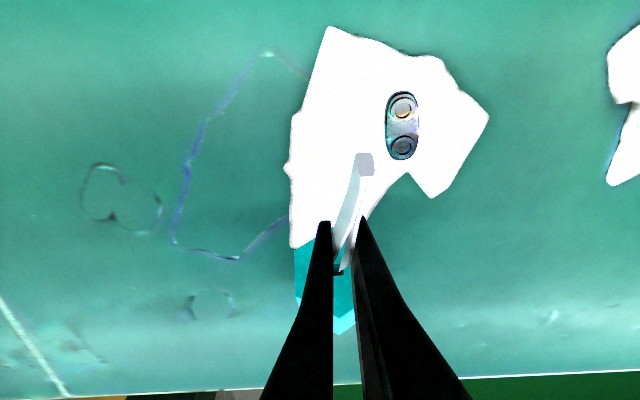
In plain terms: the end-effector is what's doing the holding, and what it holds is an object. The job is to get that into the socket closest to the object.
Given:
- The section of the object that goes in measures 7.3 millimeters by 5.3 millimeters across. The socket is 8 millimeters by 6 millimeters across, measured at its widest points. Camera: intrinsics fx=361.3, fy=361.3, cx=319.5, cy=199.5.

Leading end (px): (333,271)
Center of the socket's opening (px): (335,269)
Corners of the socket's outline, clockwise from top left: (327,264), (343,263), (344,275), (327,276)
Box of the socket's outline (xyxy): [327, 263, 344, 276]
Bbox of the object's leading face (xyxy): [327, 270, 340, 273]
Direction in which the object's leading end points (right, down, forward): [-0.01, 0.33, 0.94]
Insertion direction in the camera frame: [0.04, 0.48, 0.87]
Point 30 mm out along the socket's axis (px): (335,247)
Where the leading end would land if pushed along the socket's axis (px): (334,279)
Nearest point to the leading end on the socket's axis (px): (335,261)

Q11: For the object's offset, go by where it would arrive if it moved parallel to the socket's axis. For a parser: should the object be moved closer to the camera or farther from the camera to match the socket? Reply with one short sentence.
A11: It should be moved farther from the camera.

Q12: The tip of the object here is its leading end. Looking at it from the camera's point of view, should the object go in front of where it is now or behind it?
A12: behind

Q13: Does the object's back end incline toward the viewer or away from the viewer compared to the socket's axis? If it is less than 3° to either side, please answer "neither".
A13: Toward

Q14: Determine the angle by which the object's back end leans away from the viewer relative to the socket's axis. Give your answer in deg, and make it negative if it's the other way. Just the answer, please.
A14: -10

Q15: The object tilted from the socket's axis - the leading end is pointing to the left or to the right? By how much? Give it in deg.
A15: Left, 3°
